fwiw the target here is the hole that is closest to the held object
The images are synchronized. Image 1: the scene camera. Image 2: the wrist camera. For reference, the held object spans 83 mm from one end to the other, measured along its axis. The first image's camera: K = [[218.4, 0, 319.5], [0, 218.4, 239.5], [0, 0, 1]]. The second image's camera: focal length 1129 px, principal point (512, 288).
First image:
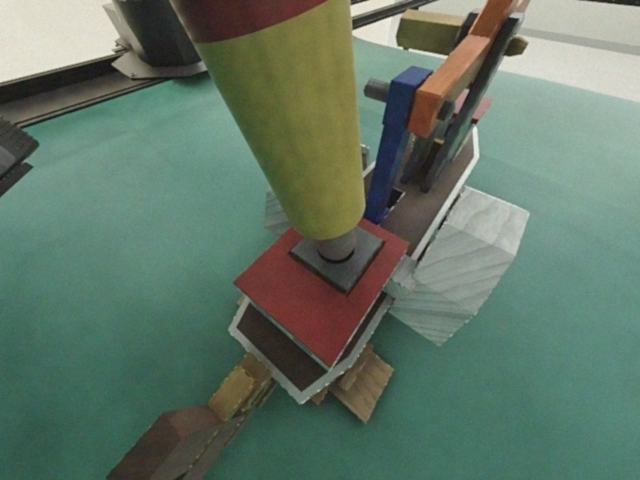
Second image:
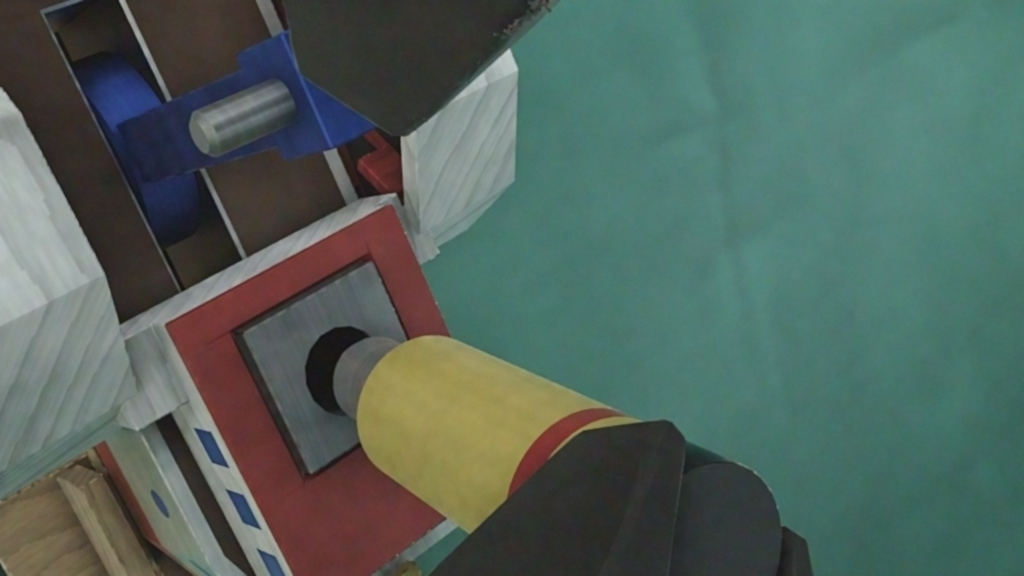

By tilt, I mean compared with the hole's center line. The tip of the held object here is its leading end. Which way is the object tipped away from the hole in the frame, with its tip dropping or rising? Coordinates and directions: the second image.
rising
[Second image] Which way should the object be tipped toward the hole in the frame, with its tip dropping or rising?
dropping
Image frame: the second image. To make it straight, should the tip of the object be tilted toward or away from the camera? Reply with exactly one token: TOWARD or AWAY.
TOWARD
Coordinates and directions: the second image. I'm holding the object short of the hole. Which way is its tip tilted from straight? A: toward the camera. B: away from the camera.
B
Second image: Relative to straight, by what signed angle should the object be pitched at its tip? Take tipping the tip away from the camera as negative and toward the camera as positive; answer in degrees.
+3°
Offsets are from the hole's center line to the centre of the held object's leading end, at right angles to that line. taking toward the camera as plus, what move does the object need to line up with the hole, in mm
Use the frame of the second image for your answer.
+1.9 mm
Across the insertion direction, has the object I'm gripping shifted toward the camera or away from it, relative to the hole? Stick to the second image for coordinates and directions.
It has shifted away from the camera.
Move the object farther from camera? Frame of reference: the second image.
No
